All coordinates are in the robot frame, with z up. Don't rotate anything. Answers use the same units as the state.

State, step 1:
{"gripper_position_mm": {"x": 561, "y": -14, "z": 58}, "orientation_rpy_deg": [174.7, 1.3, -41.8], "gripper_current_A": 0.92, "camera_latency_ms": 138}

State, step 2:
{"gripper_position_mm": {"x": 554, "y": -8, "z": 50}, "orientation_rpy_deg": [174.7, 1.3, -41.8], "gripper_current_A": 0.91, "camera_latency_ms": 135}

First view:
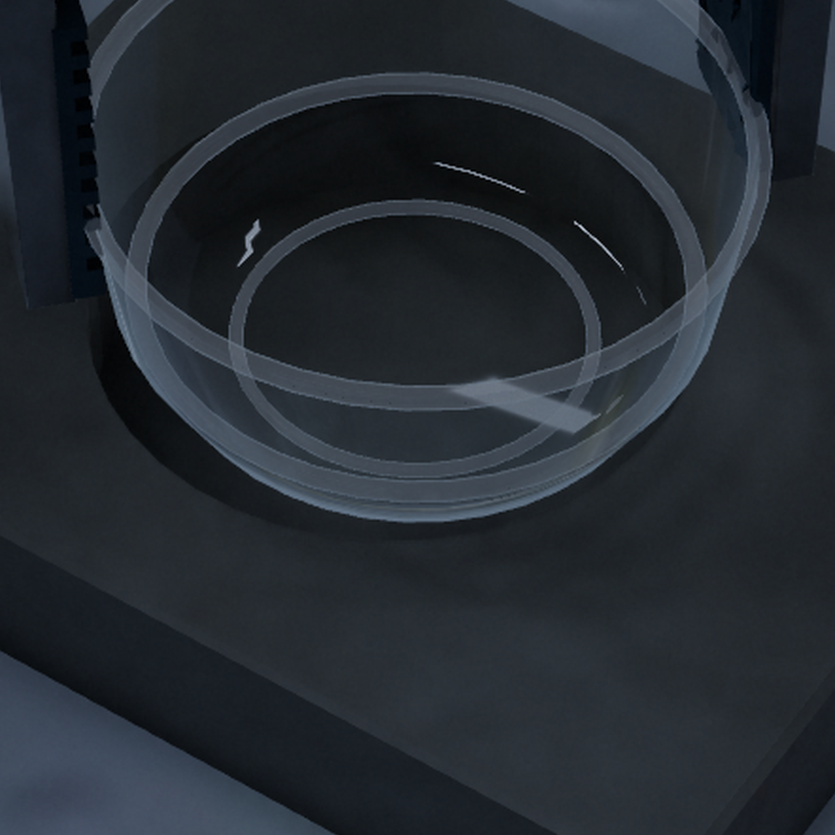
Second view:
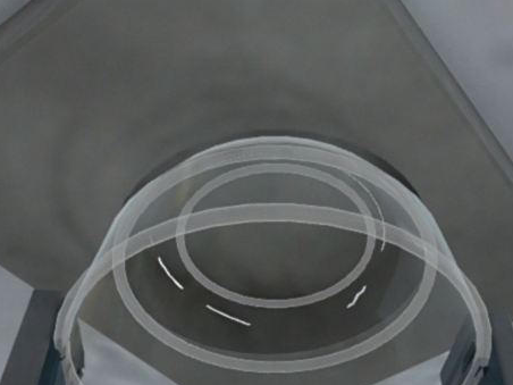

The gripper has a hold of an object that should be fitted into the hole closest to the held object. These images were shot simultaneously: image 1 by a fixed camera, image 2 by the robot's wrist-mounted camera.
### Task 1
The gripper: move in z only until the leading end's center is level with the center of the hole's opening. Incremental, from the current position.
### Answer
{"x": 0, "y": 0, "z": -2}
